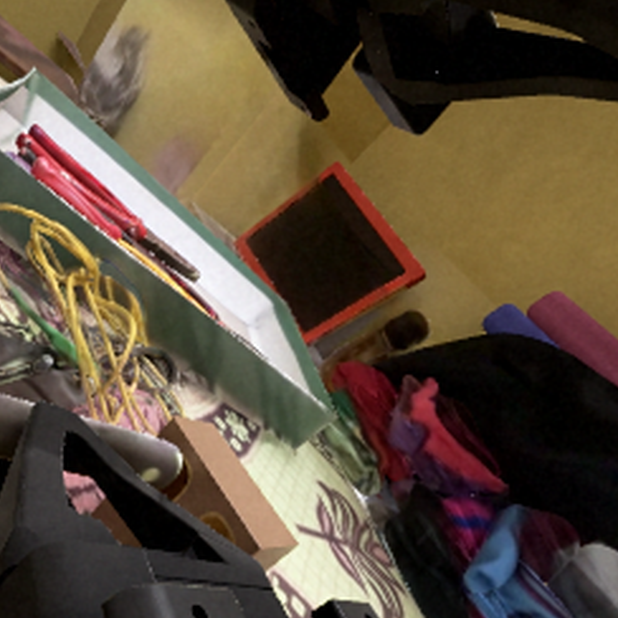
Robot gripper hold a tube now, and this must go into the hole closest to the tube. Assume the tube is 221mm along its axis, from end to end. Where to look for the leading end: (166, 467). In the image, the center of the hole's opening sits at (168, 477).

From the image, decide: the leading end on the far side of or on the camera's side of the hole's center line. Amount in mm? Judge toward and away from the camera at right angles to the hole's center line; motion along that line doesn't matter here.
1 mm to the camera's side
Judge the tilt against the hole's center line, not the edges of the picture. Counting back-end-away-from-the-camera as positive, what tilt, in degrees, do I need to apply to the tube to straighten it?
-3 degrees
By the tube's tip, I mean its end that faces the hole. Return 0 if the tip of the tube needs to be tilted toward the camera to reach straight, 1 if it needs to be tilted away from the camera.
1
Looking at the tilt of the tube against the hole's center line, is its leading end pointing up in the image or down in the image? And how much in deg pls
5° down
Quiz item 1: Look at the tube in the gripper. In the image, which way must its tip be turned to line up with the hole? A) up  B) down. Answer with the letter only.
A
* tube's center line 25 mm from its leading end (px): (118, 455)
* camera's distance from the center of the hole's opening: 19.2 cm
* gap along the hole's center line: 2 mm
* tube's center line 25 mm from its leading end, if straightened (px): (120, 462)
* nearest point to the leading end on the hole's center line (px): (165, 477)
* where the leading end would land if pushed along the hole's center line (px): (170, 467)
